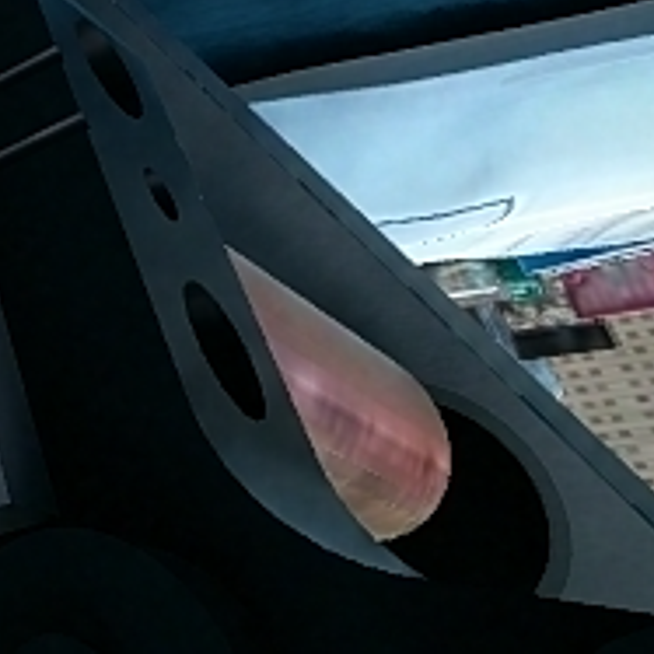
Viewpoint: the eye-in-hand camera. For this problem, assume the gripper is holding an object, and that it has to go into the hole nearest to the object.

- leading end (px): [349, 440]
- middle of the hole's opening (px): [423, 505]
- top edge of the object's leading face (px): [337, 347]
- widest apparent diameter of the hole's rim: 264 px
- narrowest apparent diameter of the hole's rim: 194 px
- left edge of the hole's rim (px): [313, 495]
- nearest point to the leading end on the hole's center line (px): [414, 511]
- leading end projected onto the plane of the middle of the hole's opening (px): [360, 437]

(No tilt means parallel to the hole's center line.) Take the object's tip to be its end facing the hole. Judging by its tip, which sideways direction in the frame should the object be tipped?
Left

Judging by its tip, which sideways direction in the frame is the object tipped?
Right

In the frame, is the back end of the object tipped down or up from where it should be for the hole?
up

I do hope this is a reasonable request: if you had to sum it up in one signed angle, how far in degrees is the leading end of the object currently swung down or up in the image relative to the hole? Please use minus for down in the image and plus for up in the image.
-14°

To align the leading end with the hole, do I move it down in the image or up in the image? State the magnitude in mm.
7.7 mm down

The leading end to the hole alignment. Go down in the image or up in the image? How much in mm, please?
7.7 mm down
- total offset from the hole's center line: 9.6 mm
